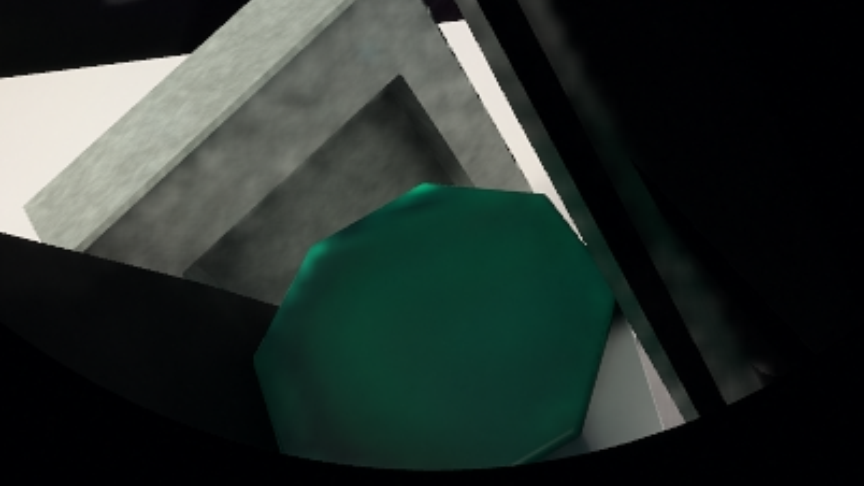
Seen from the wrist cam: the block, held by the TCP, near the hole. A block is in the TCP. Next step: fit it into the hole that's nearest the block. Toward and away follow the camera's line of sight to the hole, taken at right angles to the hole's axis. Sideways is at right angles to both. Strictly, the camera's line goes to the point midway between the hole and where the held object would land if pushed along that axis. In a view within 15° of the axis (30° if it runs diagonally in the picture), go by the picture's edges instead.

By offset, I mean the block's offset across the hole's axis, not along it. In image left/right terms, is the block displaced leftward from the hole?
No

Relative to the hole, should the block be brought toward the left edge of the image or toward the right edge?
It should be brought toward the left edge.

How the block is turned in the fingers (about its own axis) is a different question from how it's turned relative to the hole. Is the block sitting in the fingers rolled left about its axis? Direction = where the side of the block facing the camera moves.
no

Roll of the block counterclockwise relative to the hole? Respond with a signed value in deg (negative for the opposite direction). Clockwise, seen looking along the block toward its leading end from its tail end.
-5

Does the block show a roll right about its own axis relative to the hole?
yes
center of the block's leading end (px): (423, 297)
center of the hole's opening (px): (364, 247)
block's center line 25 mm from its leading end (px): (501, 451)
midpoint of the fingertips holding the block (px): (429, 277)
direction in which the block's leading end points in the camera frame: [-0.37, -0.62, 0.69]
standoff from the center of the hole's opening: 14.5 mm
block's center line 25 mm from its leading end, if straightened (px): (545, 419)
